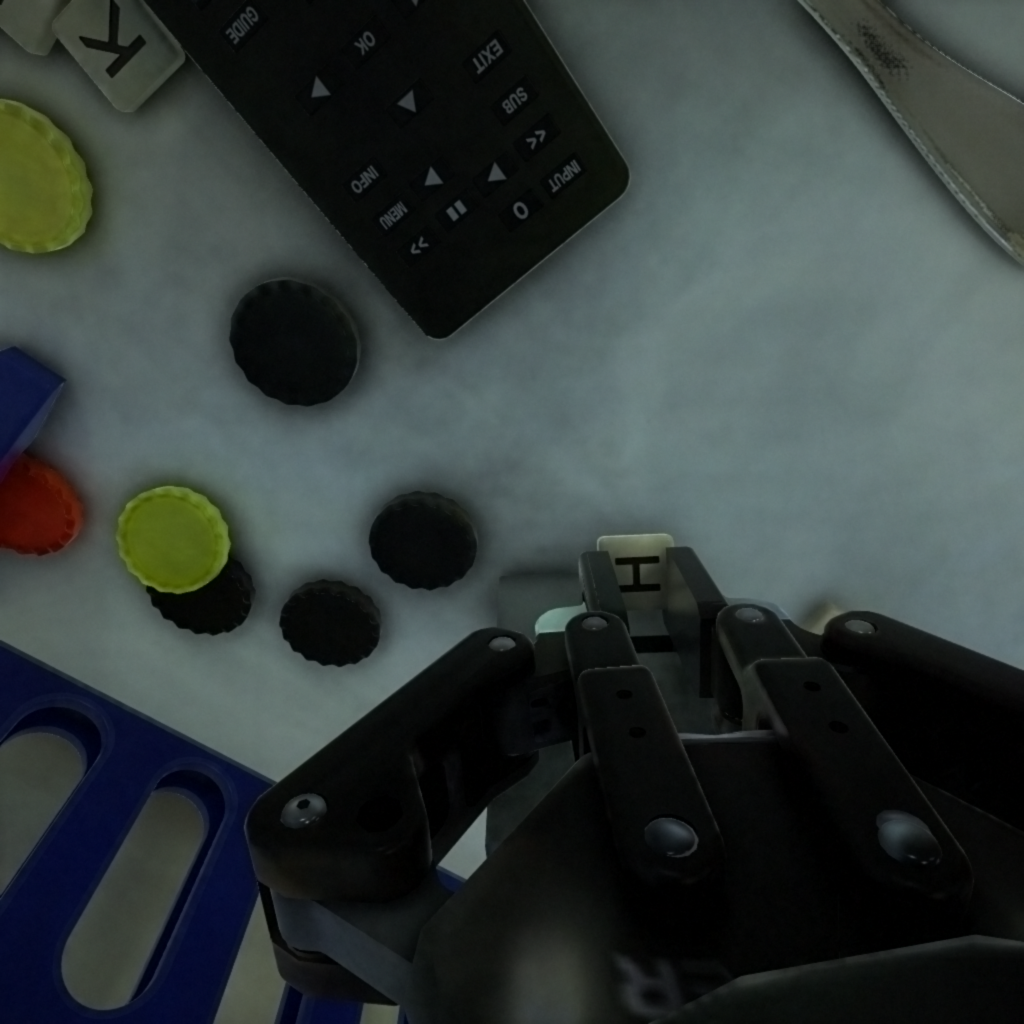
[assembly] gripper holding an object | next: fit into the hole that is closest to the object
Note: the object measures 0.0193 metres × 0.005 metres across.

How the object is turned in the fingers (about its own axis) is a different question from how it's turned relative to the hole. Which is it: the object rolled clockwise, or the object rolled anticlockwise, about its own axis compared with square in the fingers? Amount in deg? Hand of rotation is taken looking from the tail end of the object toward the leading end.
1° anticlockwise

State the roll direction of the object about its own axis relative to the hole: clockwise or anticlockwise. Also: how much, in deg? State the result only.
2° anticlockwise

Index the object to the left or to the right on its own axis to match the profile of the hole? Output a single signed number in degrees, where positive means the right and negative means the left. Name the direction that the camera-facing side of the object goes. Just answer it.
-2

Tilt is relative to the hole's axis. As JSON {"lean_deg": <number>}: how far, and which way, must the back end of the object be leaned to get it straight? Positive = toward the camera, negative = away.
{"lean_deg": 26}

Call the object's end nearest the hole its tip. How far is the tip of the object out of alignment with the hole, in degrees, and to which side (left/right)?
4 degrees, right

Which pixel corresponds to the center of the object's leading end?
(637, 609)

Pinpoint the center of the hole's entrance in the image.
(637, 644)

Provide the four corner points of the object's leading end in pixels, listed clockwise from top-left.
(599, 609), (672, 606), (676, 609), (601, 612)

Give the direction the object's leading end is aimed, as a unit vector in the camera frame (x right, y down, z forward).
[0.04, 1.00, 0.04]

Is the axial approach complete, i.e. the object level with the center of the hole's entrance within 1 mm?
no

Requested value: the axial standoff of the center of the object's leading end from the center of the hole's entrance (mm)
12

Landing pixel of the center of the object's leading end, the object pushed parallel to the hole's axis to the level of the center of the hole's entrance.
(635, 645)

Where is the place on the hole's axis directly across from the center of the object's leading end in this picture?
(638, 608)

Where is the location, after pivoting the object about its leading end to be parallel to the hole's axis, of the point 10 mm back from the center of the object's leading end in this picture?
(638, 577)
